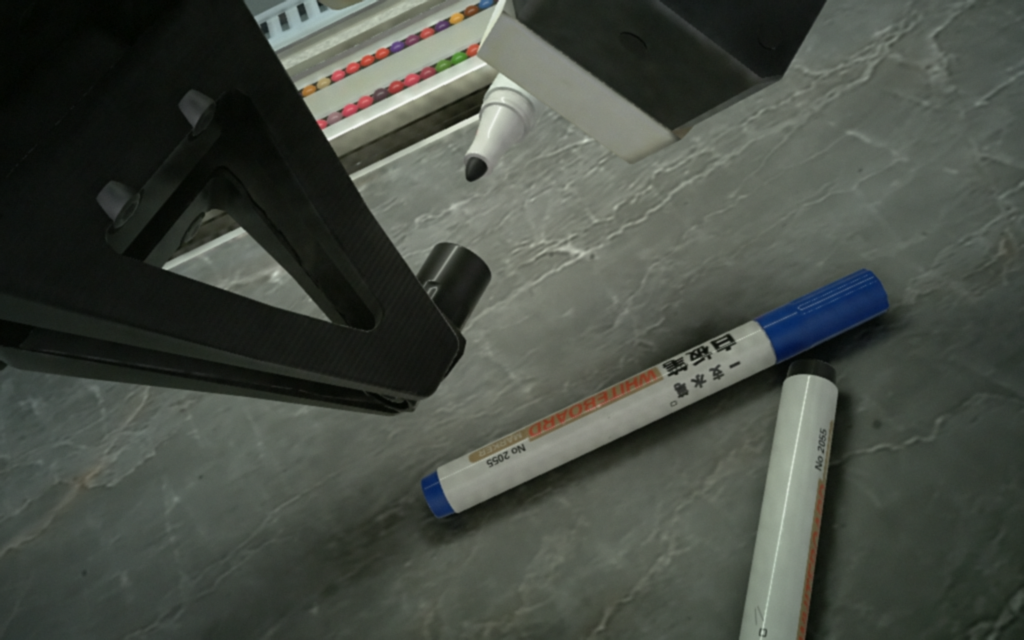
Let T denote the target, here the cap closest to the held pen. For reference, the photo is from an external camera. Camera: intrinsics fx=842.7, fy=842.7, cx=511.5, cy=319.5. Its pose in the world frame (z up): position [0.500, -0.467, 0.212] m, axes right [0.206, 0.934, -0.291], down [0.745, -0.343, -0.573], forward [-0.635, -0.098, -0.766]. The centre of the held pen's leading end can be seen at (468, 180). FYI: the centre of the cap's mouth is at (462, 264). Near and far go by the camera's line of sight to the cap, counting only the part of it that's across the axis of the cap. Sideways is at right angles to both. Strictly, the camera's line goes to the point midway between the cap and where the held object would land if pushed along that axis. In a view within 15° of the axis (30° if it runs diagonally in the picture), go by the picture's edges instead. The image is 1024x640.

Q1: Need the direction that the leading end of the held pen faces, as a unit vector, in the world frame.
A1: [0.83, -0.55, 0.09]
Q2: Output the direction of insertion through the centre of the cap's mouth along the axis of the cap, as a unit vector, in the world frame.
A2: [0.78, -0.62, 0.02]
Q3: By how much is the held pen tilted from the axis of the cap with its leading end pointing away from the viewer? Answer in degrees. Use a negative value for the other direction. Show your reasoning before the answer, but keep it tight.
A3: Leading end at (468, 180)
30 mm back along its center line: (520, 95)
If it were straight, that would be at (526, 88)
The difference has a component of 8.9 px away from the viewer
At about 2.88 px/mm, that's 8.9 / 2.88 = 3.1 mm
Its back end leans asin(3.1 / 30) = 6° that way, so its leading end points toward the viewer
So: -6
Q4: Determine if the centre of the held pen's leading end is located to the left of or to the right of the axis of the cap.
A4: Left
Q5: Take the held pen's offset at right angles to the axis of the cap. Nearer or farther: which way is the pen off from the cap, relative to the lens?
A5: Nearer
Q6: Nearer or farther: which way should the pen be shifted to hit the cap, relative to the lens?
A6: Farther
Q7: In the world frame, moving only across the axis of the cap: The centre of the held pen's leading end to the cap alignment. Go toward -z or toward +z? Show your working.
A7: Move to the right ≈ 8.2 mm, along [0.49, 0.60, -0.63]
Move away from the viewer ≈ 6.3 mm, along [-0.37, -0.50, -0.78]
z: 8.2 × -0.63 + 6.3 × -0.78 = -10.1 mm
So: -z
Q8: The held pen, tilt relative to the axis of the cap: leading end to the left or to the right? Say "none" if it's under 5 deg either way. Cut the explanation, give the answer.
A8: none
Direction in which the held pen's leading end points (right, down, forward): [-0.37, 0.75, -0.54]
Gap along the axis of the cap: 14.8 mm
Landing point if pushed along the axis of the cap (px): (436, 231)
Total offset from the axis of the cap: 10.3 mm
